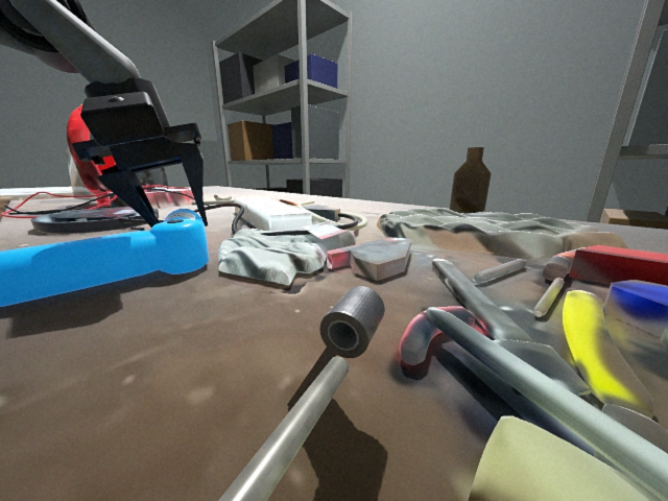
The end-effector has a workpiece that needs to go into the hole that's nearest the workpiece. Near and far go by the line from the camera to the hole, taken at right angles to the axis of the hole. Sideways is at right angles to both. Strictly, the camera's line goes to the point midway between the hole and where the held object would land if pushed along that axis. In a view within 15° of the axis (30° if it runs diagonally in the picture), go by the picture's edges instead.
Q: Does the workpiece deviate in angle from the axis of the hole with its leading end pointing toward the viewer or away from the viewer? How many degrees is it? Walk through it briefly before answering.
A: If it were straight, the workpiece would be seen about 46° from end-on
It's seen about 39° from end-on
Its tail end leans 46 - 39 = 7° toward the viewer, so its leading end points away from the viewer
So: 7° away
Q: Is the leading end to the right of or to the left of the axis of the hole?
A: right
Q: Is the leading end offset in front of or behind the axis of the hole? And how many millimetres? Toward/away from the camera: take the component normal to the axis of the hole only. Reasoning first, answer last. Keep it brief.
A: Leading end at (339, 366), hole at (342, 335)
Gap along the axis ≈ 13.9 mm
Pushed straight in, it lands at (358, 335)
Its miss has a component of 9.2 px toward the viewer
Scale that way ≈ 2.67 px/mm
Offset = 9.2 / 2.67 = 3.4 mm
So: 3.4 mm in front
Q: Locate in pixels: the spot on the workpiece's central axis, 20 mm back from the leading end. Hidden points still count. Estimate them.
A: (296, 426)
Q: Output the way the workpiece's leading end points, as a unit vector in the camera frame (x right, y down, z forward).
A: [0.40, -0.15, 0.90]
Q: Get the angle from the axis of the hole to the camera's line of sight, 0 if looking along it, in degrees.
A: 40
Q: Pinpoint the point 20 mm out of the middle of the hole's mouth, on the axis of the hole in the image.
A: (310, 382)
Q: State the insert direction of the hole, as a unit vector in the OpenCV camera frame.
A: [0.41, -0.27, 0.87]
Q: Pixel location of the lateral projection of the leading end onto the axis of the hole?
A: (321, 365)
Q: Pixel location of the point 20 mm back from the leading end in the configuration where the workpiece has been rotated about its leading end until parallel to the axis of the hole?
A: (295, 437)
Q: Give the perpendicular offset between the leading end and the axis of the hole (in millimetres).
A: 5.0
